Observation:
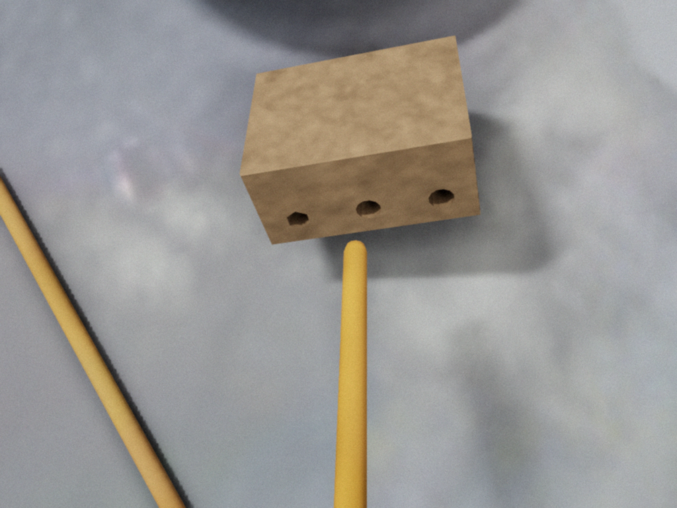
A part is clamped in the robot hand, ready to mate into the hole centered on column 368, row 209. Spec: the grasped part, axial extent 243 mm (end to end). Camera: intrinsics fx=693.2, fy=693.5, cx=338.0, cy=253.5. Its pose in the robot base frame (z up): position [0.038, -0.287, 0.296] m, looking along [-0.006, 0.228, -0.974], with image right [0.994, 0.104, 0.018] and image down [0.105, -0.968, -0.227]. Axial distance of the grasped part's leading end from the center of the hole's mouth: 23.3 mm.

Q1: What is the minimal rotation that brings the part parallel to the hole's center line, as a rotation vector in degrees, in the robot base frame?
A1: [-2, 0, 0]
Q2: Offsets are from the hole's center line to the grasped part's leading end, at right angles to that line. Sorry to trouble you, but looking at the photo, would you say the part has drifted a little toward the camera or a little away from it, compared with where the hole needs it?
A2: toward
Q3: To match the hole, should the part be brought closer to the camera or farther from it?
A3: Farther
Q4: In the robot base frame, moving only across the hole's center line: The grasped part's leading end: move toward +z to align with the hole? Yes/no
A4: no
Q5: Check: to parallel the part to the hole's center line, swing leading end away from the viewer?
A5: yes
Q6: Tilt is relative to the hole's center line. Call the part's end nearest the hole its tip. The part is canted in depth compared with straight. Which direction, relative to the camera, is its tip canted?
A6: Toward the camera
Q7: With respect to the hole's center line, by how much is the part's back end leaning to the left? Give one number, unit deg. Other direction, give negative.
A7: +0.7
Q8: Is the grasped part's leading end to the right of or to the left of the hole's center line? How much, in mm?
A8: 3.9 mm left
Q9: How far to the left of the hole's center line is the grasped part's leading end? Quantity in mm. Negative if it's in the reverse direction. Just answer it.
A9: +3.9
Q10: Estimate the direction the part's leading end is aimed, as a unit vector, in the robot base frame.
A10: [-0.05, 0.89, -0.44]
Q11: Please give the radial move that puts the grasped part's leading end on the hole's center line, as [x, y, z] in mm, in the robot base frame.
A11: [4.7, -3.7, -7.6]
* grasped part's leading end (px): [355, 246]
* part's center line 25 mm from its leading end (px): [354, 319]
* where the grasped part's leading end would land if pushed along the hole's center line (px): [355, 189]
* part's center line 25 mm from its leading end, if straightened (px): [355, 318]
